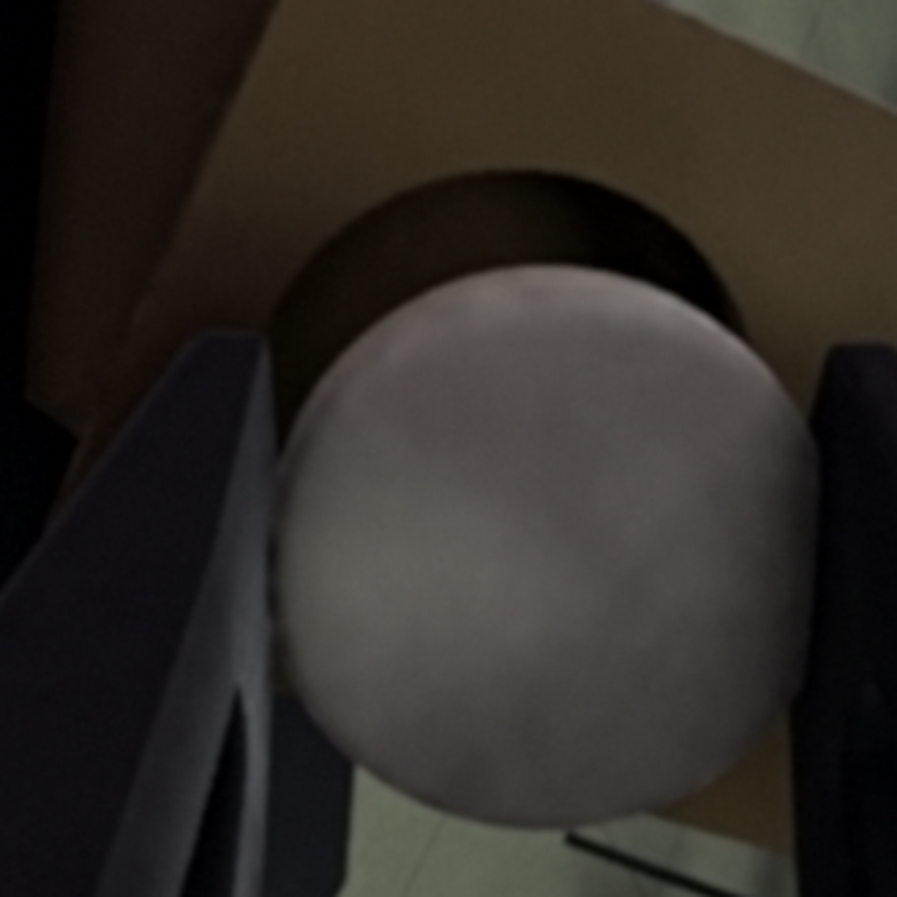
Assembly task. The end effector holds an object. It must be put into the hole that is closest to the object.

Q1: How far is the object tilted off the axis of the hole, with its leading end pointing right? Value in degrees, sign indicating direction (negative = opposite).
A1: 0
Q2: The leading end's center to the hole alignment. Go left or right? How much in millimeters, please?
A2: left, 0.3 mm
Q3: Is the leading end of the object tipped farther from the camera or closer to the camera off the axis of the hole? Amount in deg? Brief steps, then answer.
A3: If it were straight, the object would be seen about 25° from end-on
It's seen about 15° from end-on
Its back end leans 25 - 15 = 10° closer to the camera, so its leading end points farther from the camera
So: farther, 10°
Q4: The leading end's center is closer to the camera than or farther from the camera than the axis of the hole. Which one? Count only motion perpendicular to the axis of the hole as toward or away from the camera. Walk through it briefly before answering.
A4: Leading end at (539, 518), hole at (505, 419)
Gap along the axis ≈ 4.5 mm
Pushed straight in, it lands at (529, 484)
Its miss has a component of 69.1 px farther from the camera
Scale that way ≈ 17.13 px/mm
Offset = 69.1 / 17.13 = 4.0 mm
So: farther
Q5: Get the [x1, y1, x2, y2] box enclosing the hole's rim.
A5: [246, 169, 755, 644]
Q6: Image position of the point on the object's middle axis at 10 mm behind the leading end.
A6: (554, 573)
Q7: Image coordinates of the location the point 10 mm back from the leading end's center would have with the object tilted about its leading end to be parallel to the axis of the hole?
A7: (565, 607)
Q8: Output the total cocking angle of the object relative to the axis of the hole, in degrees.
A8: 10°
